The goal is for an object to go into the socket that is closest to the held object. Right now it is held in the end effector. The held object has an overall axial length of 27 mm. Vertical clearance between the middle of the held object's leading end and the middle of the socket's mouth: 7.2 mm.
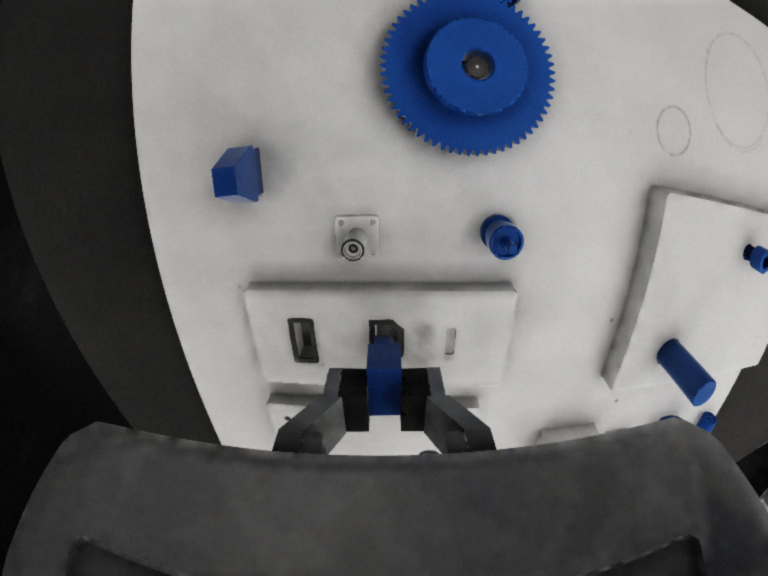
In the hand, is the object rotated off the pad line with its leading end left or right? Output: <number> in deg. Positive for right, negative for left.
0
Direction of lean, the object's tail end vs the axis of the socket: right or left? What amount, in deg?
2° right
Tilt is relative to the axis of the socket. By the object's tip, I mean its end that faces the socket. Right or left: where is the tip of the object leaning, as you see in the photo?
left
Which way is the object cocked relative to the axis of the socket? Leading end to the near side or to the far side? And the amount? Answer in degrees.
4° to the far side
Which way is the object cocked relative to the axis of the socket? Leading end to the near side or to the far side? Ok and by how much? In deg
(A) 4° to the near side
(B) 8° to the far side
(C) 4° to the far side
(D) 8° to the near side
C
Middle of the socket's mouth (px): (386, 342)
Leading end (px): (384, 352)
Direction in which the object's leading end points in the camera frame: [0.00, -0.37, 0.93]
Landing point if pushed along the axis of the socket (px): (385, 343)
